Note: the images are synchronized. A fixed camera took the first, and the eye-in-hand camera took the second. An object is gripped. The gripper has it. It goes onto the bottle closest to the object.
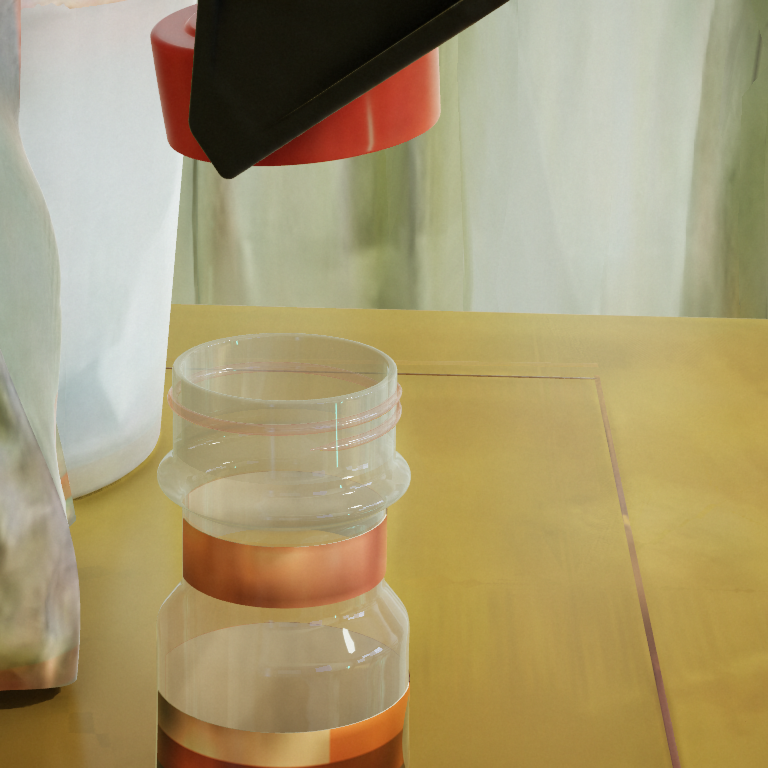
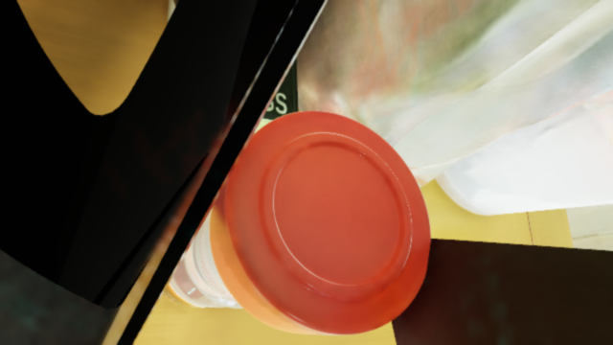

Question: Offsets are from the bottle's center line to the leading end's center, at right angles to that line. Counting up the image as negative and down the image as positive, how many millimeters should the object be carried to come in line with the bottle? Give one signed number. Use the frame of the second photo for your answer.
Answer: -0.8 mm

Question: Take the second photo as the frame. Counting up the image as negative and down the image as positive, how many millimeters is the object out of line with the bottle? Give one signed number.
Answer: +0.8 mm
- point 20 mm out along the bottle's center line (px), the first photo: (285, 267)
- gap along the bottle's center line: 50.0 mm
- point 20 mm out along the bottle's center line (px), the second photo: (285, 235)
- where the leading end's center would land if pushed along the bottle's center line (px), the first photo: (301, 380)

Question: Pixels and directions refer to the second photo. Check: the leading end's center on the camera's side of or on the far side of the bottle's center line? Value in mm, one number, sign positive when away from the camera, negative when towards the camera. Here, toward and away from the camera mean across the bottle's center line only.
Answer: -9.6
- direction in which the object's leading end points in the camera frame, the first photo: [0.09, 0.92, 0.37]
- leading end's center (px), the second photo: (303, 232)
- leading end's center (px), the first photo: (304, 125)
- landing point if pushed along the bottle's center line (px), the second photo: (241, 250)
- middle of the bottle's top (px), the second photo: (263, 241)
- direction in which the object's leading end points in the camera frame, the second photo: [-0.42, 0.37, 0.83]

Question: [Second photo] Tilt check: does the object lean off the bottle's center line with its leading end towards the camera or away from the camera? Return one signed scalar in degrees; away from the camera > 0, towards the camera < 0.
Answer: 1.4

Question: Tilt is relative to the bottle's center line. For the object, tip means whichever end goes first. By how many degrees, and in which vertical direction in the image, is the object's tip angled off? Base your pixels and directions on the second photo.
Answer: 7.0° down

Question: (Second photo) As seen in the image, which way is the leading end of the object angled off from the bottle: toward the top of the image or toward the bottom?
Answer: bottom
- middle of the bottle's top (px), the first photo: (285, 365)
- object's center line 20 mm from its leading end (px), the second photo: (339, 211)

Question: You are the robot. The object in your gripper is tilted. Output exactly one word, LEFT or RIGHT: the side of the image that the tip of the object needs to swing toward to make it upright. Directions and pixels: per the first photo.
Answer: LEFT

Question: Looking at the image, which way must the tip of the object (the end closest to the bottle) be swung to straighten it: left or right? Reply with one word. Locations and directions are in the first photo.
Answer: left

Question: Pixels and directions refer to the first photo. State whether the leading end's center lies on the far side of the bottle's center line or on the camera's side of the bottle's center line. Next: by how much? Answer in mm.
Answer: camera's side, 9.1 mm

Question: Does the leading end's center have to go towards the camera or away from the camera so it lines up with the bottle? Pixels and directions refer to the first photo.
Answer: away
